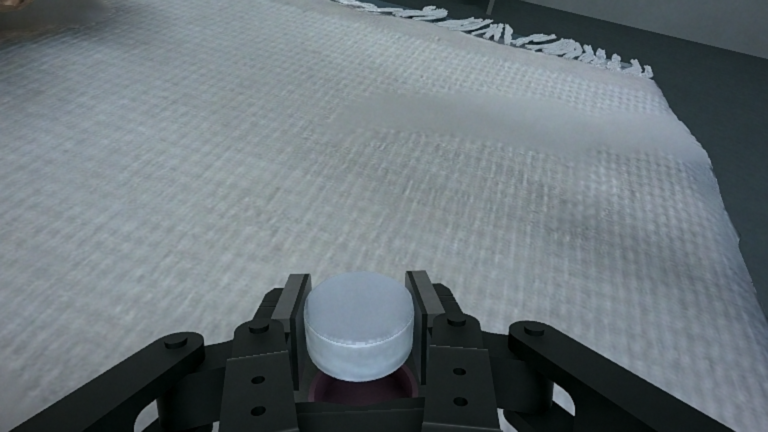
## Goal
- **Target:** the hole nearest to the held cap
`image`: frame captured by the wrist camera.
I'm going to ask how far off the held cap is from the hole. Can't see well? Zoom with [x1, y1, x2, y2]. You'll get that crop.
[250, 212, 470, 432]
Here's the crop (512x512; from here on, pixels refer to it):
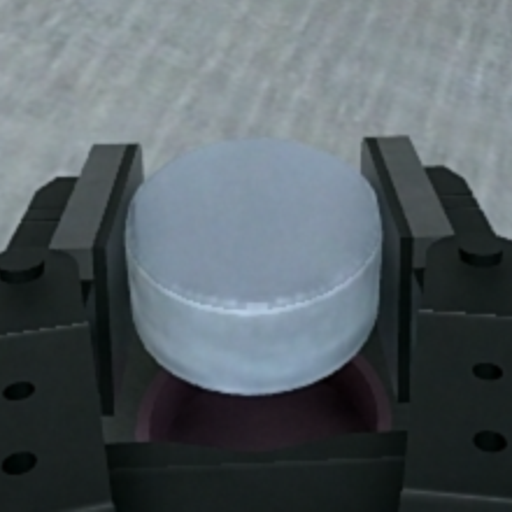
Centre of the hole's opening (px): (264, 417)
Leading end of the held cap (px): (256, 300)
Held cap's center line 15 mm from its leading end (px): (254, 219)
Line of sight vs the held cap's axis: 44°
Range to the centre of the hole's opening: 17.4 cm
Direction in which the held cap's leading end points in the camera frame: [-0.01, 0.87, 0.50]
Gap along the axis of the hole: 27 mm
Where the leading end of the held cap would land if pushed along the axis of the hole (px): (264, 430)
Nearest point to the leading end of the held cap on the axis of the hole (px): (256, 287)
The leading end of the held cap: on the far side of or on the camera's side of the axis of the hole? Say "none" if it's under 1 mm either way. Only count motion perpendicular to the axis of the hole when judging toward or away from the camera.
Camera's side
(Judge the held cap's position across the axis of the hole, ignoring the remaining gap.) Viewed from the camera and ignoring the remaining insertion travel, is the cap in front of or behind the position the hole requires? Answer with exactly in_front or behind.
in_front
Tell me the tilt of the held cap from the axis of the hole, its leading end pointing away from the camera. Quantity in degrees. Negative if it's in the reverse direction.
1
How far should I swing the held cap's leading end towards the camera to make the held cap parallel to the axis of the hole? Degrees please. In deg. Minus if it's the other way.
1
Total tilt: 2°
